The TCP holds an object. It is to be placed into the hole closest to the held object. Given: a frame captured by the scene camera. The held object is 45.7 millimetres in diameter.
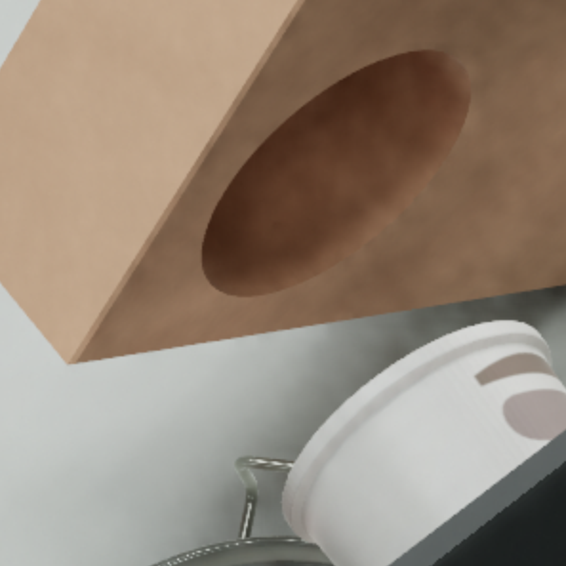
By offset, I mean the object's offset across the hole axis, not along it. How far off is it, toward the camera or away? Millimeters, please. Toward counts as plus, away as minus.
-5 mm

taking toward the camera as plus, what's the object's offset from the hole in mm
-5 mm

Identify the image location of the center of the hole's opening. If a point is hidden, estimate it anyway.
(338, 175)

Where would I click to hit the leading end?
(412, 426)

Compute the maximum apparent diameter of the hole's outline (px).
334 px

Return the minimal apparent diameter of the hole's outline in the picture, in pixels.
146 px

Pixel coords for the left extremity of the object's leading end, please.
(288, 523)

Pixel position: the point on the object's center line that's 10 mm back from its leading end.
(450, 477)

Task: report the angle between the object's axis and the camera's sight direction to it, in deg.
67 degrees

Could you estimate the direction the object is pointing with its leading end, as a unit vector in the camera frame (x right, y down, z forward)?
[-0.56, -0.72, 0.41]

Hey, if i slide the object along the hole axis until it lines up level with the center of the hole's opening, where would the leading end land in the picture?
(266, 256)

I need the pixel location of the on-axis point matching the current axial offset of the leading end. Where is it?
(486, 344)

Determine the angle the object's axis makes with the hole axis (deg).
3 degrees
